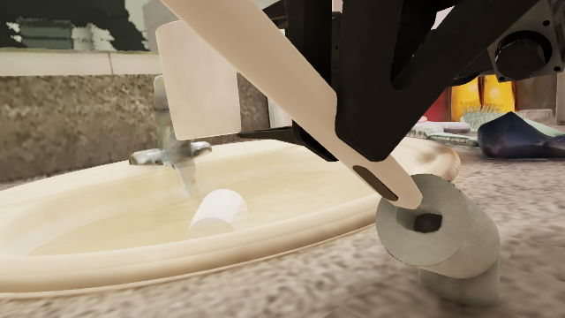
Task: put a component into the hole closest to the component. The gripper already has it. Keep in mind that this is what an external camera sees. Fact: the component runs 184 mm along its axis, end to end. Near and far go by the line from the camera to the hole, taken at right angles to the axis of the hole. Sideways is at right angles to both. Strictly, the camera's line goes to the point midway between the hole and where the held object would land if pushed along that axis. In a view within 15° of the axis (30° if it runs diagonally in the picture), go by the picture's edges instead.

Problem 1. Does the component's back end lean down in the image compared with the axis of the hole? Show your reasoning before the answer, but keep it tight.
Leading end at [411, 204]
50 mm back along its center line: [297, 92]
If it were straight, that would be at [303, 139]
The difference has a component of 41.3 px up in the image
At about 5.09 px/mm, that's 41.3 / 5.09 = 8.1 mm
Its back end leans asin(8.1 / 50) = 9° that way, so its leading end points down in the image
Final answer: No

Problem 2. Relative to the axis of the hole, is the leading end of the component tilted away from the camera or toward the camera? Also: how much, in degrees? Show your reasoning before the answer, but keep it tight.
If it were straight, the component would be seen about 26° from end-on
It's seen about 39° from end-on
Its back end leans 39 - 26 = 13° away from the camera, so its leading end points toward the camera
Final answer: Toward, 13°

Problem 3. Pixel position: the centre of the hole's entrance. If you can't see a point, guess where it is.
[418, 217]

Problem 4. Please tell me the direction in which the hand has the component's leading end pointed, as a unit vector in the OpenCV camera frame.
[0.68, 0.54, 0.50]

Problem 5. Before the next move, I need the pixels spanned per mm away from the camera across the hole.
3.3

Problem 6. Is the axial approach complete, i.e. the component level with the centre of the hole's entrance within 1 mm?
No

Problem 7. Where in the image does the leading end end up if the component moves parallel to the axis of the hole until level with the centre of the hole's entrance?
[421, 209]

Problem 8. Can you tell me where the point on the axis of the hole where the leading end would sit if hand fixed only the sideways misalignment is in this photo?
[408, 212]
